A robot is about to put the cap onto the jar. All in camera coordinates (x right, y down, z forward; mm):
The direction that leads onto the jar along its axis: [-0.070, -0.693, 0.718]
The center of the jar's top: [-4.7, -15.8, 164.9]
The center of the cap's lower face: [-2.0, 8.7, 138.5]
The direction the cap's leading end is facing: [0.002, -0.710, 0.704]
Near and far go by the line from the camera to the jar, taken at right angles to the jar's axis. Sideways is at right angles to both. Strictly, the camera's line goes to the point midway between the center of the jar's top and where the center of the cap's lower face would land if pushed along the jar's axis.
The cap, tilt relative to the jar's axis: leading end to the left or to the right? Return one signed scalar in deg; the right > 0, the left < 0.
4

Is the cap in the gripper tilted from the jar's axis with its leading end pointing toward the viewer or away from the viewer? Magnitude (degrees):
1° toward

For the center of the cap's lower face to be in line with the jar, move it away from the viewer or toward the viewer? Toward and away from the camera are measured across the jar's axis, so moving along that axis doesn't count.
Away
